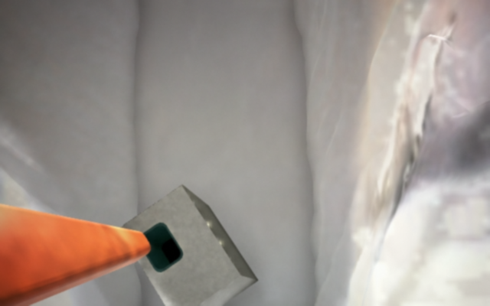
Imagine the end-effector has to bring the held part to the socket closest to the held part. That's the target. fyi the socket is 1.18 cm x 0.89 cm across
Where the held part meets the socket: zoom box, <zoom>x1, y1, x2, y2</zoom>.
<zoom>80, 136, 250, 306</zoom>
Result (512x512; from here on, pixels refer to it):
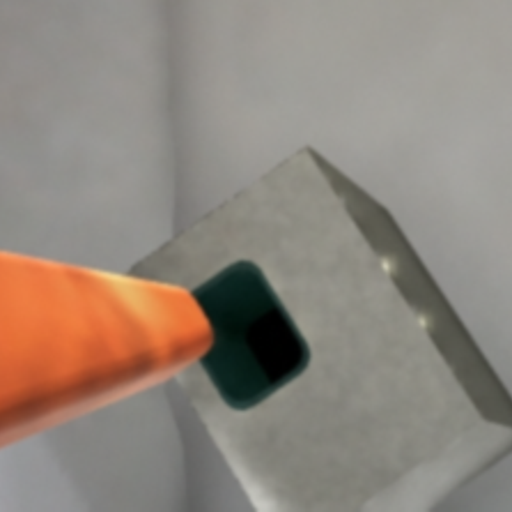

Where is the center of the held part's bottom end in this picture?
[174, 333]

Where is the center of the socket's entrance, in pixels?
[242, 334]

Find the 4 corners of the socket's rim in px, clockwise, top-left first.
[175, 311], [248, 260], [310, 358], [236, 409]

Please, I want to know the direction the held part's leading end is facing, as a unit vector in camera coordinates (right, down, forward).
[0.12, 0.13, 0.98]

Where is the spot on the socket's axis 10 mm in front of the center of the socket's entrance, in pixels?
[215, 326]

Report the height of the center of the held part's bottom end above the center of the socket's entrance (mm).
31.9 mm

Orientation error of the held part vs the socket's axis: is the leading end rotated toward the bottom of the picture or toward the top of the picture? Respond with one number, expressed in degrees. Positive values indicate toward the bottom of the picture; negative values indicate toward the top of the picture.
-6

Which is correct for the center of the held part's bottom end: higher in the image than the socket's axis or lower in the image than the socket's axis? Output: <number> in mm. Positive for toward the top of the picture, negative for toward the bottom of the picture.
-2.5

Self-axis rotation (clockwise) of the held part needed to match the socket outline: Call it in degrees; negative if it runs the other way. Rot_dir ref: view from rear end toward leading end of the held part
-1

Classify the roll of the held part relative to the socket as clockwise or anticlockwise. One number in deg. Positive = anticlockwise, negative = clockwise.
-1
